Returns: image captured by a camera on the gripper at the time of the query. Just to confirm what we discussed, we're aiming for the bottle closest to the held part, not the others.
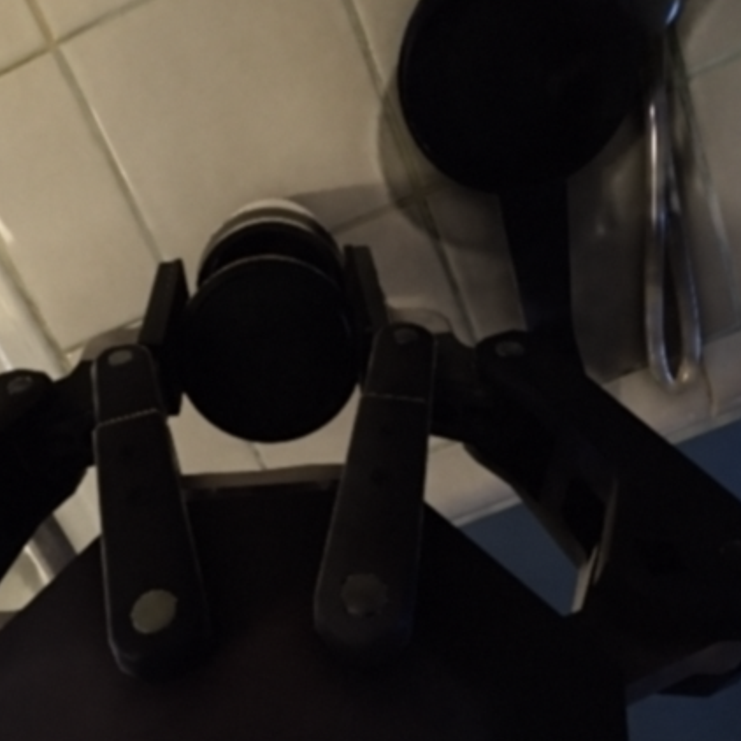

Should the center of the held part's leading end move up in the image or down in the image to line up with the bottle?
Up

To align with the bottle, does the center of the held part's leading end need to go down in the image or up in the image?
Up

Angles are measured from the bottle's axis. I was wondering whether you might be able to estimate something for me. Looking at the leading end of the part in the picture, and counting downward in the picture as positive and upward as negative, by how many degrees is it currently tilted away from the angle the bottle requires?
+4°

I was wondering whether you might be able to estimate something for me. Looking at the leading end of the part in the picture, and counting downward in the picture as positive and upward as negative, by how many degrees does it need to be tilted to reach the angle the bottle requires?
-4°

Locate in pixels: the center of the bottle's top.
(271, 298)

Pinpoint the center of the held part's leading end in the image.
(270, 343)

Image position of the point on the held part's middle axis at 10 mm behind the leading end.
(269, 351)

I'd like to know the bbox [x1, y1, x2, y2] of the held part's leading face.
[183, 255, 357, 426]

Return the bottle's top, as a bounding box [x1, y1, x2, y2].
[195, 220, 346, 370]

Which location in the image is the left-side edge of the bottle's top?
(194, 298)

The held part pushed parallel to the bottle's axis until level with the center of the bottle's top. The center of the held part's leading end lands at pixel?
(270, 336)
